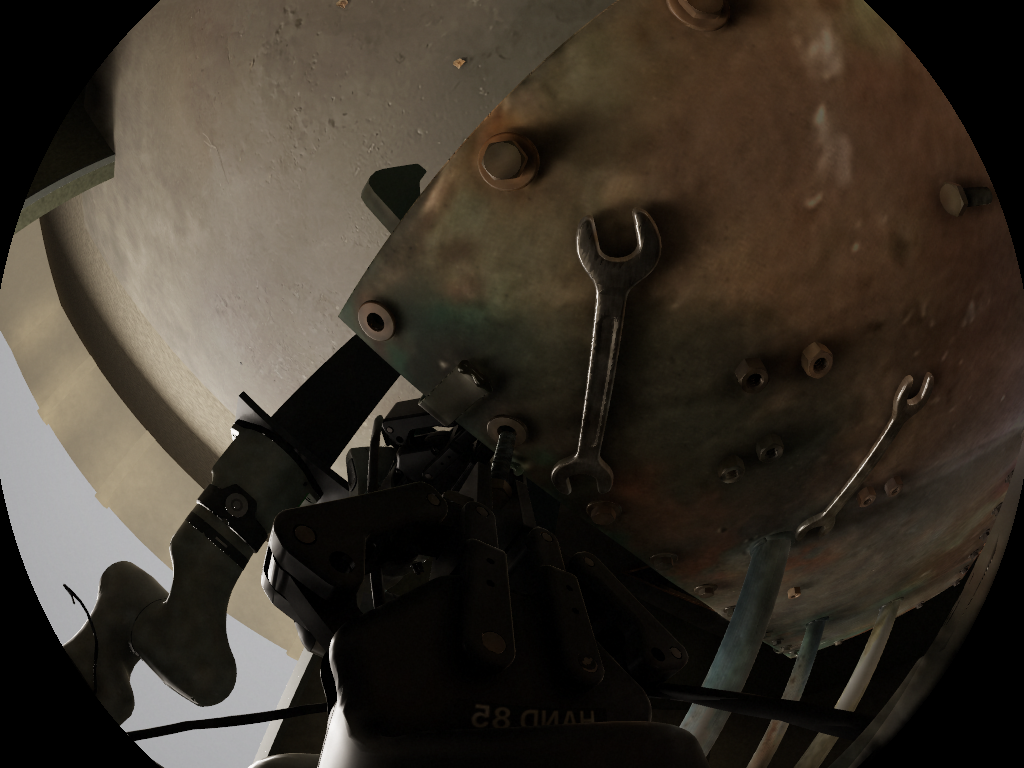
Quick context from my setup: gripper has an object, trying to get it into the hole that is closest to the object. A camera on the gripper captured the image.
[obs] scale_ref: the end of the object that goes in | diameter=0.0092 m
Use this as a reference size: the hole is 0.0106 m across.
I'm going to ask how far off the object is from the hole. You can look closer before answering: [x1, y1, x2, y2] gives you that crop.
[450, 410, 550, 510]
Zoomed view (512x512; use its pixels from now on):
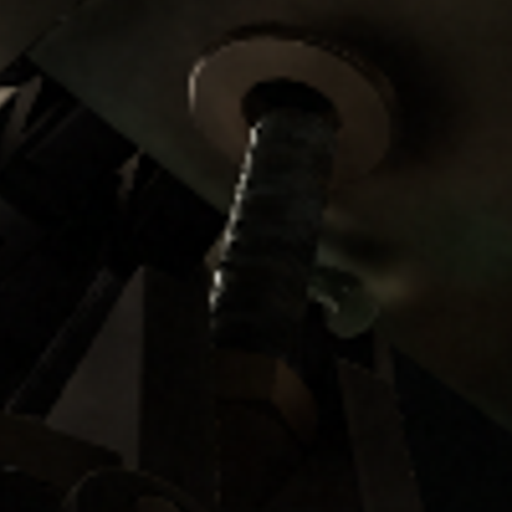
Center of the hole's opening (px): (291, 115)
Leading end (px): (295, 138)
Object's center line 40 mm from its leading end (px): (235, 405)
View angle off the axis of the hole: 46.4°
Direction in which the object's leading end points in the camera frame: [0.12, -0.48, 0.87]
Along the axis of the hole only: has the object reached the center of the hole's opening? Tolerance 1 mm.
No
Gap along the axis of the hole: 4.7 mm
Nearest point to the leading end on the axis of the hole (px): (280, 145)
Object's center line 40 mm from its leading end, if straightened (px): (192, 435)
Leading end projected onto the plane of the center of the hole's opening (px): (305, 108)
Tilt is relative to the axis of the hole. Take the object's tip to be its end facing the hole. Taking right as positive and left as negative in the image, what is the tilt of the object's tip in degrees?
-3.9°
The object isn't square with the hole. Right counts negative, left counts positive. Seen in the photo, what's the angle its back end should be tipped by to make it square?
3.9°
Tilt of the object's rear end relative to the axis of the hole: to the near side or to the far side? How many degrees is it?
Near side, 8.9°
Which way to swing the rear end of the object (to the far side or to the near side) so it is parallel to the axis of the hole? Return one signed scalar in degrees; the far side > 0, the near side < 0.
8.9
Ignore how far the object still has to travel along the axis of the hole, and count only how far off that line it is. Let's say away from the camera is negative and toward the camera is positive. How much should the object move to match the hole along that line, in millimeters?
-1.9 mm
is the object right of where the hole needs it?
yes
